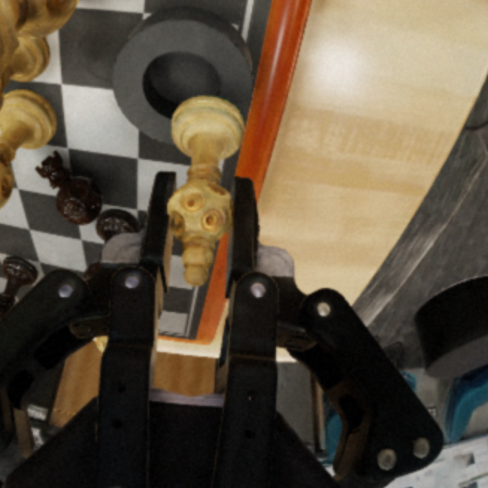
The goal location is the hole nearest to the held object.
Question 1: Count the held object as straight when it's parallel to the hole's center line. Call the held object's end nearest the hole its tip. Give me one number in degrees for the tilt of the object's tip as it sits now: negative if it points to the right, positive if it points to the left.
+2°
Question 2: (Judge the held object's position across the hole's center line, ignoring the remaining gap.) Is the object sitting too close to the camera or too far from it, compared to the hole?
Too far
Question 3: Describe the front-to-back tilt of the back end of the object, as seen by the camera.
Leaning away from the camera
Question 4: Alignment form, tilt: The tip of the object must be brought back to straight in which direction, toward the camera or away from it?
The tip must be brought back 9° away from the camera.
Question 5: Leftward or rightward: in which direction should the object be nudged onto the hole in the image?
Leftward
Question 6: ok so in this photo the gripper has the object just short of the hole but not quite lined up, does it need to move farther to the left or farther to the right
farther to the left
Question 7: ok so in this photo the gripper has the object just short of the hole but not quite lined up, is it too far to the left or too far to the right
too far to the right
